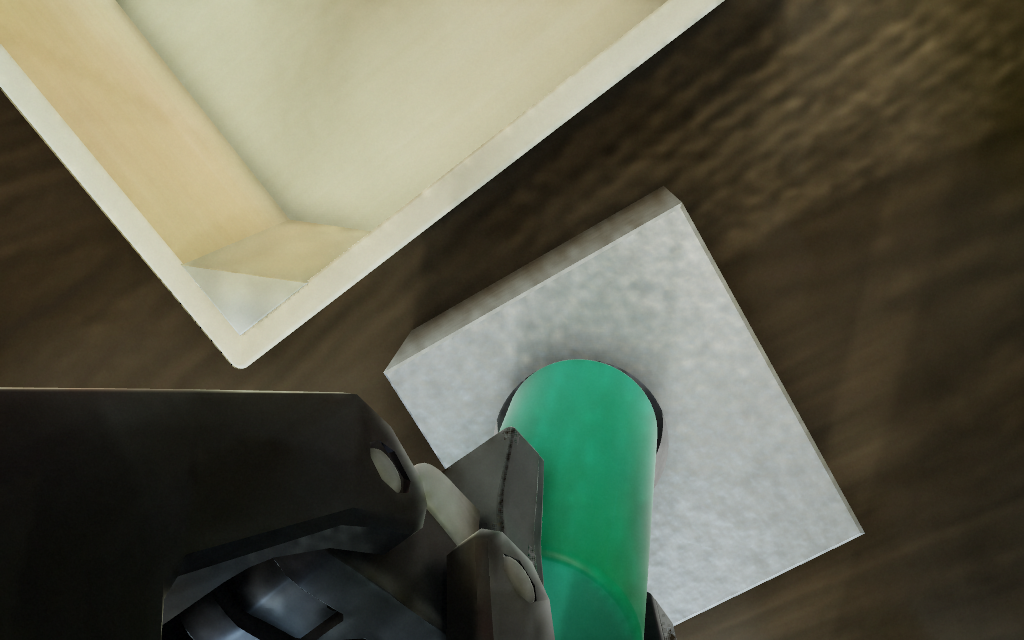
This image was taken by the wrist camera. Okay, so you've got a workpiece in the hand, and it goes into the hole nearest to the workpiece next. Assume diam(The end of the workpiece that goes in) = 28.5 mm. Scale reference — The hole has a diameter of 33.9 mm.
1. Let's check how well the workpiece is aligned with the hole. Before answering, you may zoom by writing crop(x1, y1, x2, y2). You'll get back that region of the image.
crop(400, 260, 780, 640)
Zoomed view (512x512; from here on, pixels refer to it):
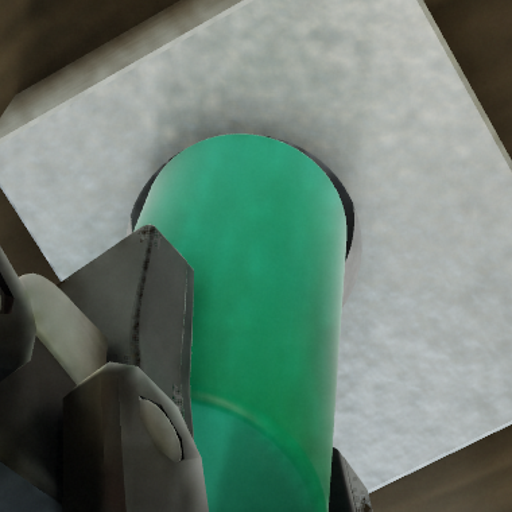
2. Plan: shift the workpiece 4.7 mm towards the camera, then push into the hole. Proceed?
Not yet. That move goes the wrong way. Swing the workpiece's back end 7.7° right and 6.8° towards the camera, pivoting on its leading end. Move the workpiece 4.7 mm away from the camera. Then slide it straight in.
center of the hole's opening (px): [243, 248]
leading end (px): [244, 225]
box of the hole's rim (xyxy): [125, 134, 361, 358]
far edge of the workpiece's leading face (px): [250, 314]
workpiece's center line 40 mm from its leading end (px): [203, 389]
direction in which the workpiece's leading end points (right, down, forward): [0.18, -0.35, 0.92]
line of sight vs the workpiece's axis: 27.8°
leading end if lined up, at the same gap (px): [243, 256]
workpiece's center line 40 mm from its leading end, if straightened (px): [250, 350]
